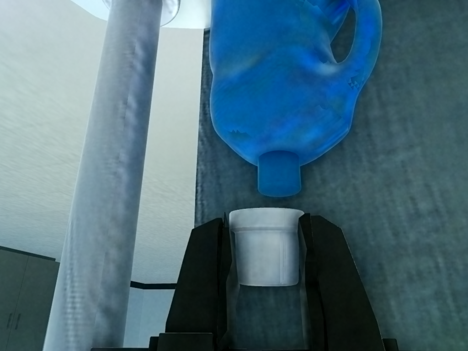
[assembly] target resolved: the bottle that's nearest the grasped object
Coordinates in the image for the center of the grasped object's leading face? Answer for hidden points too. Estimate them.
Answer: (266, 212)

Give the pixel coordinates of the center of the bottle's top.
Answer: (279, 190)

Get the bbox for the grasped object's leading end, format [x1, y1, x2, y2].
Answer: [229, 207, 304, 216]

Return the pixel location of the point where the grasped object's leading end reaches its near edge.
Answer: (265, 207)

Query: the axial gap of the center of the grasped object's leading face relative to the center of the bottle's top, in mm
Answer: 9

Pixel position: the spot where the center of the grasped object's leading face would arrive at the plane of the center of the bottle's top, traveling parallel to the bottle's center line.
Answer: (266, 187)

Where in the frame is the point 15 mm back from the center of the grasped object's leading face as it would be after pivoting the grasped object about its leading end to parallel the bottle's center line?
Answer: (267, 256)

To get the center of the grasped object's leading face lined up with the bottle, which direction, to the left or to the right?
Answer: right

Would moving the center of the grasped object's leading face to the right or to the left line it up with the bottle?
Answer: right

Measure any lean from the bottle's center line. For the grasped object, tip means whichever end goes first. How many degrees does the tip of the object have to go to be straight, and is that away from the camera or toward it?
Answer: 10°, away from the camera

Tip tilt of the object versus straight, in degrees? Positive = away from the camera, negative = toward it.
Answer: -10°

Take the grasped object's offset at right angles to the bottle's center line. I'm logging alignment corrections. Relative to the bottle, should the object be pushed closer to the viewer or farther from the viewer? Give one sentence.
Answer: It should be pushed farther from the viewer.
